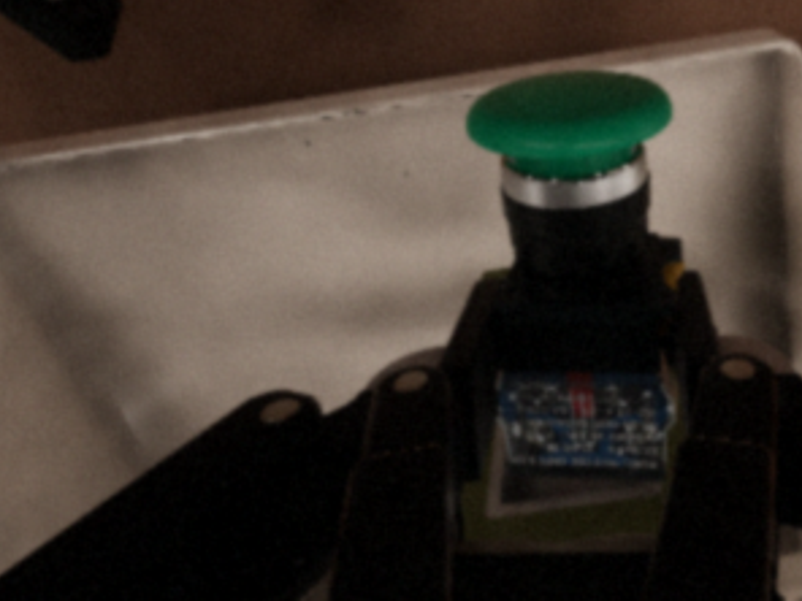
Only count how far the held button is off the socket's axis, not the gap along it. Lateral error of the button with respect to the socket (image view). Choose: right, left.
Right
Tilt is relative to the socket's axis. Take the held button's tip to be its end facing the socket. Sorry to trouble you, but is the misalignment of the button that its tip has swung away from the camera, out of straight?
No
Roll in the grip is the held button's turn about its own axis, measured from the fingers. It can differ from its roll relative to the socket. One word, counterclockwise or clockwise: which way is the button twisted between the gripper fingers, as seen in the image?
clockwise
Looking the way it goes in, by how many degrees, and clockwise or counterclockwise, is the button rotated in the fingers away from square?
It's rotated 6° clockwise away from square.
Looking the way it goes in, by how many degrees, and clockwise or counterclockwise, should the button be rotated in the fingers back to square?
It should be rotated 6° counterclockwise back to square.
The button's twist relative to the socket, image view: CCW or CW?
CW
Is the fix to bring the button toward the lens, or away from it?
Away from the lens, 15.0 mm.
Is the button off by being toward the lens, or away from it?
Toward the lens, 15.0 mm.
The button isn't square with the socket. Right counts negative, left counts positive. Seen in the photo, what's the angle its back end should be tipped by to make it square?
7°
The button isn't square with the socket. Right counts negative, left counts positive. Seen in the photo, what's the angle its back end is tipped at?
-7°
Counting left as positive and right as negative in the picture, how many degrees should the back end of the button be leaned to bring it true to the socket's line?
7°
